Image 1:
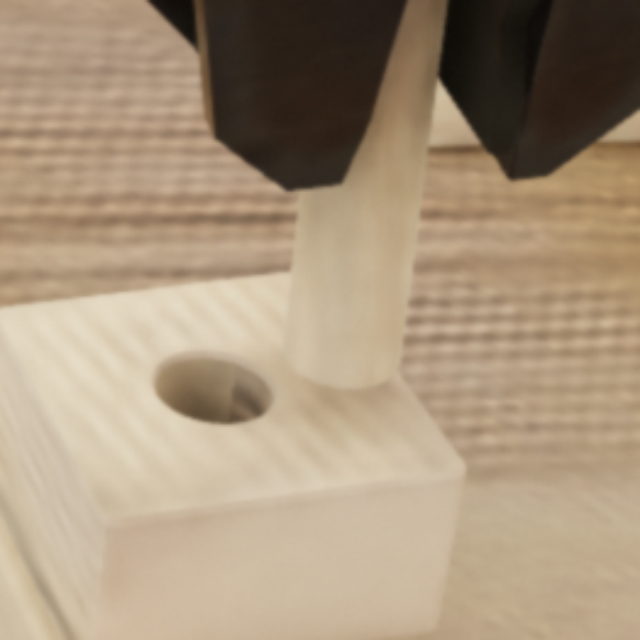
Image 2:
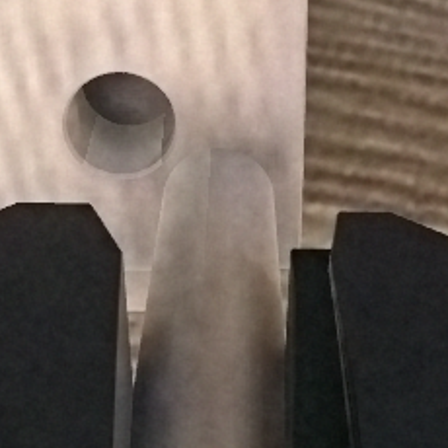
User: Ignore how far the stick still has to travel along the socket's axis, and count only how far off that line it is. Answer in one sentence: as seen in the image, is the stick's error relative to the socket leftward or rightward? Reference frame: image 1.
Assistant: Its error is rightward.
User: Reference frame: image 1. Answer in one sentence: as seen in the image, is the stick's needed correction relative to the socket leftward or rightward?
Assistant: Its needed correction is leftward.
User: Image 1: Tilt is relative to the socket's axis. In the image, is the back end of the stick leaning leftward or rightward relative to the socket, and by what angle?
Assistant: Leftward, 2°
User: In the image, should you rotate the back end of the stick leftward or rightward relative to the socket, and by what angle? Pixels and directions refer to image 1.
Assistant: Rightward, 2°
